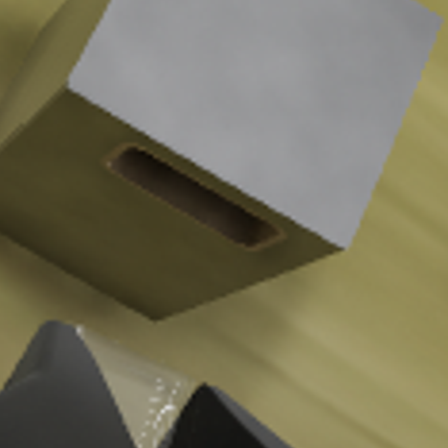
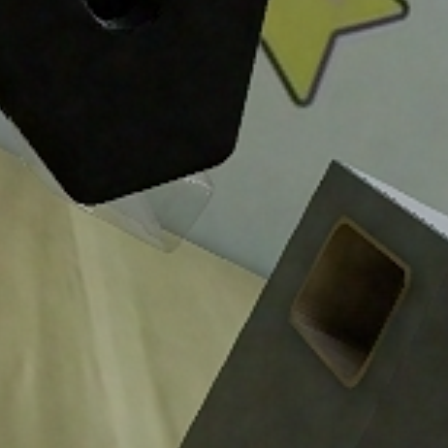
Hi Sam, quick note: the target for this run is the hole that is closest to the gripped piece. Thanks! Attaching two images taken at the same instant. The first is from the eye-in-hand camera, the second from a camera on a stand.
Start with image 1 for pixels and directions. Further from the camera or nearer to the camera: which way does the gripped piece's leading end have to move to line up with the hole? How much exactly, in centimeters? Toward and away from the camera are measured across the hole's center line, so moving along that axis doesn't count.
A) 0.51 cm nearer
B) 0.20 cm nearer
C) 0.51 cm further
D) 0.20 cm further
D

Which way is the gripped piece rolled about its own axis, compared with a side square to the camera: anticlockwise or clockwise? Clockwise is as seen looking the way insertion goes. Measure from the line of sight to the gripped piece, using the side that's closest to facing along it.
Clockwise

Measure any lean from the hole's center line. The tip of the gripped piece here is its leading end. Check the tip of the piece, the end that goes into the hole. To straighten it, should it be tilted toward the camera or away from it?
Toward the camera

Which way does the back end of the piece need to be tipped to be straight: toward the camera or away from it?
The back end needs to be tipped away from the camera.

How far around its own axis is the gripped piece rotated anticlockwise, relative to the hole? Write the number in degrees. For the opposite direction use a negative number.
-8

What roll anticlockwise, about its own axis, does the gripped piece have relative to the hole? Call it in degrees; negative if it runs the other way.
-8

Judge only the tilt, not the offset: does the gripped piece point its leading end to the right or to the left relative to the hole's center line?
Left

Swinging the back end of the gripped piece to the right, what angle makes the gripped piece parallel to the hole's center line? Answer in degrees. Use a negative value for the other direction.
-7
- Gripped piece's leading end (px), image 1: [121, 353]
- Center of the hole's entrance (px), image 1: [192, 198]
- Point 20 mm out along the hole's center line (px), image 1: [119, 347]
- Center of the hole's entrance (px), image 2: [346, 296]
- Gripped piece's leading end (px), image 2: [173, 187]
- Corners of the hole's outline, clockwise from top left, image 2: [341, 218], [410, 274], [352, 386], [290, 314]
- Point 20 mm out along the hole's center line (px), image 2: [171, 211]
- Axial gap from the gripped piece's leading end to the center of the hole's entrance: 2.10 cm
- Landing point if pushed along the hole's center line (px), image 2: [356, 277]
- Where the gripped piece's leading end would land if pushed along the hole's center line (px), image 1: [199, 195]
